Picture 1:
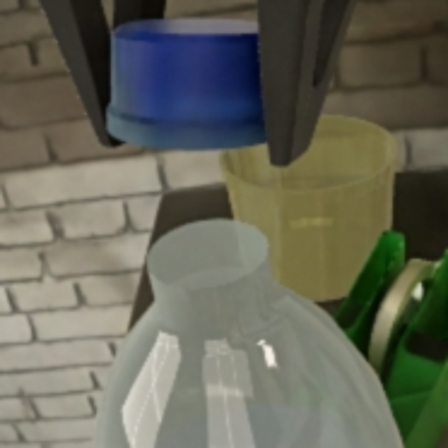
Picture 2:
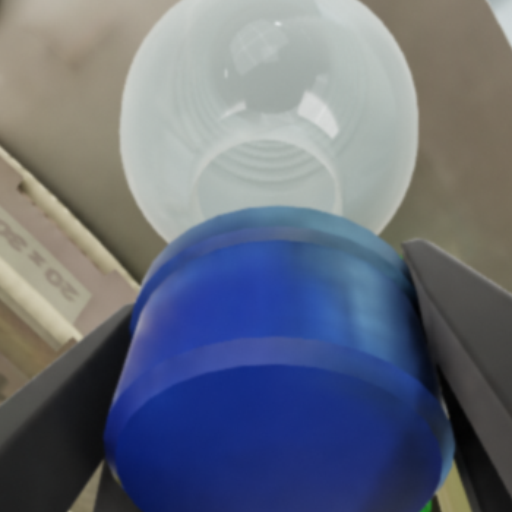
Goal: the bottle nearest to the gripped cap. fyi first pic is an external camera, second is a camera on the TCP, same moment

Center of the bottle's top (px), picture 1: (206, 251)
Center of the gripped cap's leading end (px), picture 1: (197, 125)
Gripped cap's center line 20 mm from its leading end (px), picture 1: (199, 25)
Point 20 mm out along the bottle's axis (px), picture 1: (192, 167)
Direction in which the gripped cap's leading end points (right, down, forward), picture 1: [-0.06, 0.91, 0.41]
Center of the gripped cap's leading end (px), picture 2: (278, 326)
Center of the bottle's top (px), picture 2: (265, 215)
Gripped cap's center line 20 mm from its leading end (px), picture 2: (277, 476)
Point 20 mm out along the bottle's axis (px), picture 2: (264, 267)
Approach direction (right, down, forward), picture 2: [0.02, -0.35, 0.94]
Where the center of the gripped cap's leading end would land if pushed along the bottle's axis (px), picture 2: (276, 243)
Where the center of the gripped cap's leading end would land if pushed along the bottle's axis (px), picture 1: (215, 237)

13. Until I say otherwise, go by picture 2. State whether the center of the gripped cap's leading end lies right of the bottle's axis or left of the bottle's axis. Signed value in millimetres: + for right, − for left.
1.9

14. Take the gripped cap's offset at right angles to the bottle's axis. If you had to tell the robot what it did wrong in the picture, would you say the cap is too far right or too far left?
I'd say it's too far right.

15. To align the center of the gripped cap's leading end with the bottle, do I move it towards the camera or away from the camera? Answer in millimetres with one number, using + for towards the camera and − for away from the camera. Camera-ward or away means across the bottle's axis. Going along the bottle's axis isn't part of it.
5.1

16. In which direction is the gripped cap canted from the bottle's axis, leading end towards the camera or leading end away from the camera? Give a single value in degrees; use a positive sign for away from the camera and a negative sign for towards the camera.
-12

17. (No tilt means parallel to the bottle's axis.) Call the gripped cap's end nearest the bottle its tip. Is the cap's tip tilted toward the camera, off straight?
Yes.

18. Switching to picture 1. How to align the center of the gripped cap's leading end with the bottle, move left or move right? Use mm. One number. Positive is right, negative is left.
-2.2

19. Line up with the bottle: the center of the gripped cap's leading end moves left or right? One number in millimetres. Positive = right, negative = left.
-2.2
